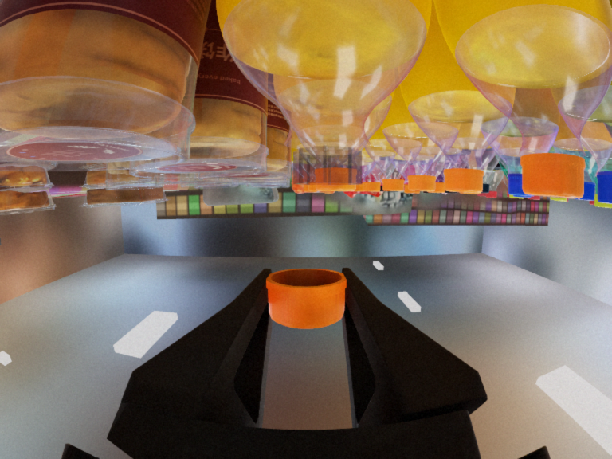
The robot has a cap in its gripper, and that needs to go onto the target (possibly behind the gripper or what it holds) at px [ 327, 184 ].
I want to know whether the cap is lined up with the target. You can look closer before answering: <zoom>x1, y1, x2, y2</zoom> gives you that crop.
<zoom>180, 160, 420, 400</zoom>
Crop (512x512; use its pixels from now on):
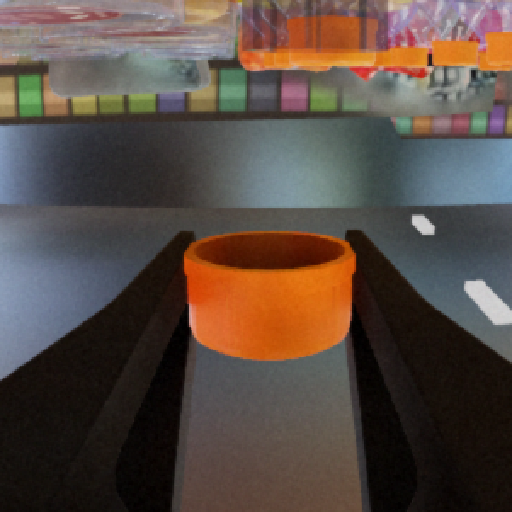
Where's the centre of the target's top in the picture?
(314, 51)
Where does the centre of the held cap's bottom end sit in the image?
(269, 249)
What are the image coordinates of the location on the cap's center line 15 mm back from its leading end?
(270, 325)
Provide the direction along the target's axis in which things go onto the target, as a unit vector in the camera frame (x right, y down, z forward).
[0.00, -0.99, -0.13]
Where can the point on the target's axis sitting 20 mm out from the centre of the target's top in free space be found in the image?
(314, 161)
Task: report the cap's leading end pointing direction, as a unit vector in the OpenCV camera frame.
[-0.01, -1.00, -0.07]
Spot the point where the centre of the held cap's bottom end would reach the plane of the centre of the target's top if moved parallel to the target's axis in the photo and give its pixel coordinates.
(269, 50)
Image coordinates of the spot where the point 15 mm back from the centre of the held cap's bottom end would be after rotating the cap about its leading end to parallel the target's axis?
(269, 323)
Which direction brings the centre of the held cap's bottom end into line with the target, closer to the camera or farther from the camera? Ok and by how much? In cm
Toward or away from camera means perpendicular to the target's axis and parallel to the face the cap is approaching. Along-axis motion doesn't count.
Hard to tell from this view: probably between 1.4 cm closer and 1.1 cm farther. A closer look or another angle would help.
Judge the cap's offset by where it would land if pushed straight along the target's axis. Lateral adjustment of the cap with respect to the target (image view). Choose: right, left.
Right
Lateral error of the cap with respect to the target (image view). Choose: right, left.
Left
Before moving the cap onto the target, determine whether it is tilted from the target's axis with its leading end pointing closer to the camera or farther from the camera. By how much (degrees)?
Farther, 4 degrees
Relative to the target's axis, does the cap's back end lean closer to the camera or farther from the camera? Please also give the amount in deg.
Closer, 4 degrees
